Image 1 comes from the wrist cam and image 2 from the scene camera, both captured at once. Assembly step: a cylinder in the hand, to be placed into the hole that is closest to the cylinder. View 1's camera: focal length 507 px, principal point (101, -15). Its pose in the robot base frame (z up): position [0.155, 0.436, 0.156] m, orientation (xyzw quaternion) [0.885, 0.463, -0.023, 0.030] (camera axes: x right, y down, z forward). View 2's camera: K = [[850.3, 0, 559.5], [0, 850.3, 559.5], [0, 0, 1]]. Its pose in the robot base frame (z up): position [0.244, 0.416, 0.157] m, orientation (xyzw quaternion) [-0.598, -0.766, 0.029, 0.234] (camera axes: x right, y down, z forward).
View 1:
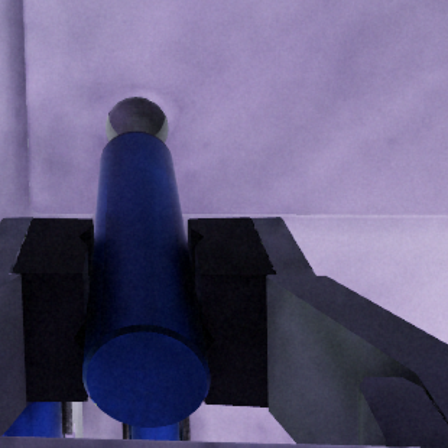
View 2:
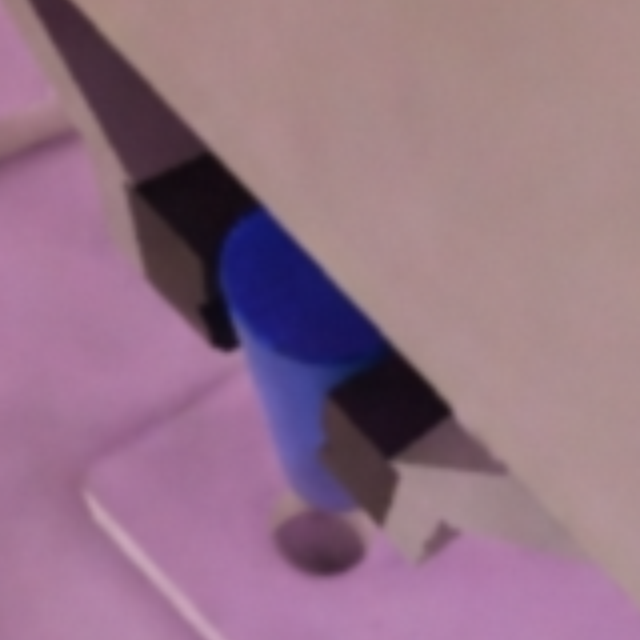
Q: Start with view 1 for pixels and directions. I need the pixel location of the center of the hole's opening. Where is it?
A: (136, 128)
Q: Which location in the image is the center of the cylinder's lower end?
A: (136, 163)
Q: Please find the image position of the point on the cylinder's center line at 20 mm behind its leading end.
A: (138, 224)
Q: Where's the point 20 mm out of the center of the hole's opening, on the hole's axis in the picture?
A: (136, 155)
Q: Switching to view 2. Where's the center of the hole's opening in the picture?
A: (323, 526)
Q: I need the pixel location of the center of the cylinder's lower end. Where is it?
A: (339, 457)
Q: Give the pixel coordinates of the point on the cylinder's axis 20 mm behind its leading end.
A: (333, 403)
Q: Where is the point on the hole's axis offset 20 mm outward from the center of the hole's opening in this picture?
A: (333, 477)
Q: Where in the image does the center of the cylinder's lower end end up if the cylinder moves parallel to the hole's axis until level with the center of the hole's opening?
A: (325, 524)
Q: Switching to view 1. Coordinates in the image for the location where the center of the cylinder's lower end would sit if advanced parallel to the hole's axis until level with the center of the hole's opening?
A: (136, 126)
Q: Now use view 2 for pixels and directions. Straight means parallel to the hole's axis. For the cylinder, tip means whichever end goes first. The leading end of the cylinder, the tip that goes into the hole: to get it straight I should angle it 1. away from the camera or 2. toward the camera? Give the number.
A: 2
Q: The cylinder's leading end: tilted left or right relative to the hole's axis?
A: right
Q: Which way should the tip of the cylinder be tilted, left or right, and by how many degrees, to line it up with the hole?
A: Left, 6 degrees
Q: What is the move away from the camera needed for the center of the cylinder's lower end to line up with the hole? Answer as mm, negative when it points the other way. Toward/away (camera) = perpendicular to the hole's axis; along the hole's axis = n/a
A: -0.4
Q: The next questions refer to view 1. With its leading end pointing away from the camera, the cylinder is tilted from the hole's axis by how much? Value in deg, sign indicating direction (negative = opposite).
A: -10
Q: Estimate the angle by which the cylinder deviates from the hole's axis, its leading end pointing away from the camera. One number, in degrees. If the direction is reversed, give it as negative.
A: -10
